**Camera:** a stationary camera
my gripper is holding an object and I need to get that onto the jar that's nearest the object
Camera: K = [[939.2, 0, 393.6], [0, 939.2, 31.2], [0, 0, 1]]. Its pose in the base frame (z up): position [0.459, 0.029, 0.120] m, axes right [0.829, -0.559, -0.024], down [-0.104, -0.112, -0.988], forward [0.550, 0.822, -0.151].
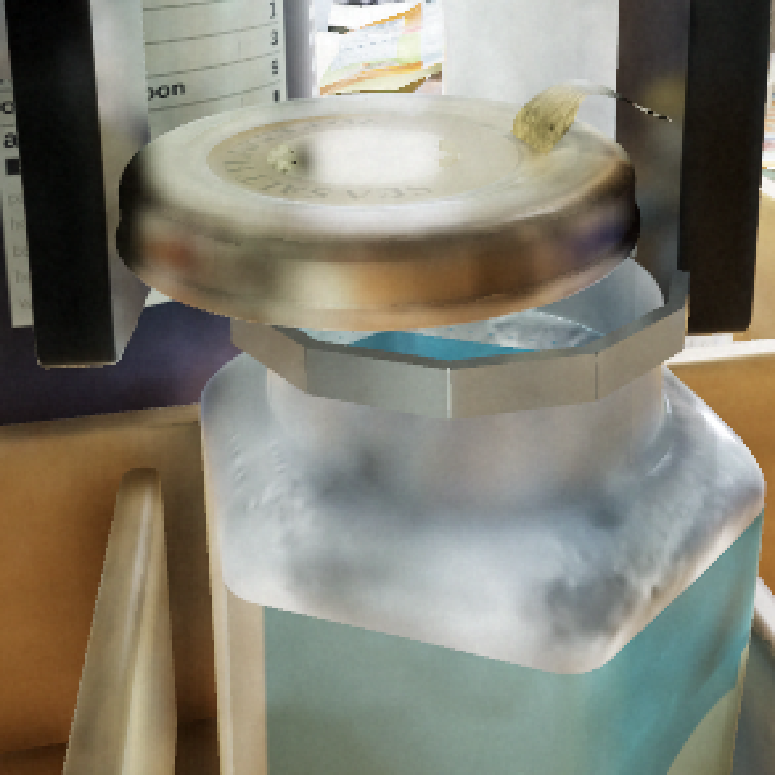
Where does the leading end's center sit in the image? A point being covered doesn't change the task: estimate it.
(378, 213)
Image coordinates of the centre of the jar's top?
(455, 253)
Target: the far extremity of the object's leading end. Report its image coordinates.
(385, 143)
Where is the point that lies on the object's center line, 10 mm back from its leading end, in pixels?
(376, 115)
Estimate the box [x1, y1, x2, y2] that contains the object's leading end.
[117, 143, 638, 334]
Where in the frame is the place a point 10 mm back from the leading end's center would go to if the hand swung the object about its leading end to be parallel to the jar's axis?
(376, 115)
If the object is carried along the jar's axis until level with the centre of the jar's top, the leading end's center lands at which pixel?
(379, 243)
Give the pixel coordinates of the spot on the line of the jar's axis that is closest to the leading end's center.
(455, 222)
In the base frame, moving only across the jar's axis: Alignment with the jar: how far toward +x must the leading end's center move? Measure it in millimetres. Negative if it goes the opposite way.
+4.4
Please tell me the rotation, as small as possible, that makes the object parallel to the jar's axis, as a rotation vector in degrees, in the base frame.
[-1, 0, 0]
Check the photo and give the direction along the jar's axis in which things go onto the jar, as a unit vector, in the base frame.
[0.00, 0.00, -1.00]
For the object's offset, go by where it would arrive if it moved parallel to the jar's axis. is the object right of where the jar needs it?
no
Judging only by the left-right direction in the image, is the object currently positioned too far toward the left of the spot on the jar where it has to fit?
Yes
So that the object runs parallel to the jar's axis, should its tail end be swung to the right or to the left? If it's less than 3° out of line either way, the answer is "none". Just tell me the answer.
none
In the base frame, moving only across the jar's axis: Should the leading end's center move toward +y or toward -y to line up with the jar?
-y
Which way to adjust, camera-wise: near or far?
Near.
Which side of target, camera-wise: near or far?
Far.
